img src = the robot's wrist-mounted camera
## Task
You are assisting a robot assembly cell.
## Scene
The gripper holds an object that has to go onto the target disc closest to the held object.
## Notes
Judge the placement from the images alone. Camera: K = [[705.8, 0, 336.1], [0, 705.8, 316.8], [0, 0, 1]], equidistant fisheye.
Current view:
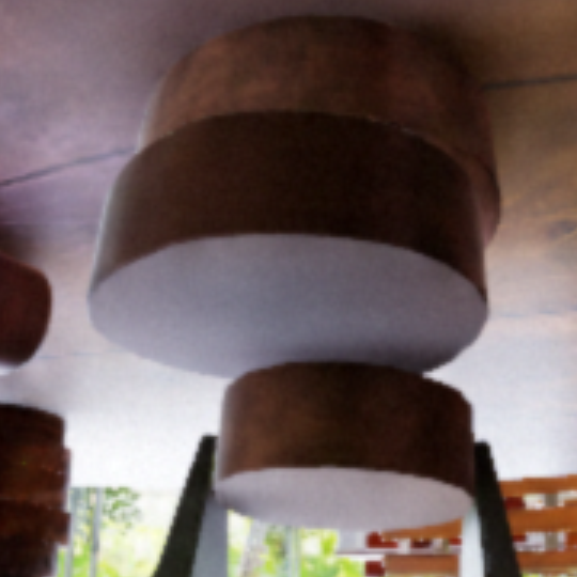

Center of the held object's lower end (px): (345, 416)
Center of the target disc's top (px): (295, 333)
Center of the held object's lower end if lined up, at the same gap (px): (294, 364)
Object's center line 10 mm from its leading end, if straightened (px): (344, 464)
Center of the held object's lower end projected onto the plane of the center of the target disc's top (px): (345, 391)
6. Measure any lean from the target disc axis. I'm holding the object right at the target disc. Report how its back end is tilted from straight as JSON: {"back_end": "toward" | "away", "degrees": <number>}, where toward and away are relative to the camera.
{"back_end": "toward", "degrees": 6}
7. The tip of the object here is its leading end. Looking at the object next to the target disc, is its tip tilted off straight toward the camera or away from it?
Its tip is tilted off away from the camera.
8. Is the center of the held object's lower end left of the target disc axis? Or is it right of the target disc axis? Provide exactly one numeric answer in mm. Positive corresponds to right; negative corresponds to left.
+9.2
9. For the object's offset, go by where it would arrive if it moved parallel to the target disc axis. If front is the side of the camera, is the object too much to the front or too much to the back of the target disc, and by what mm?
Too much to the back, 34.3 mm.
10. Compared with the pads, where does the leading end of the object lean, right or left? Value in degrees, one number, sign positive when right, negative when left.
0
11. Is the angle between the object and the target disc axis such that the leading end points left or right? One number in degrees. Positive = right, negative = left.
+2
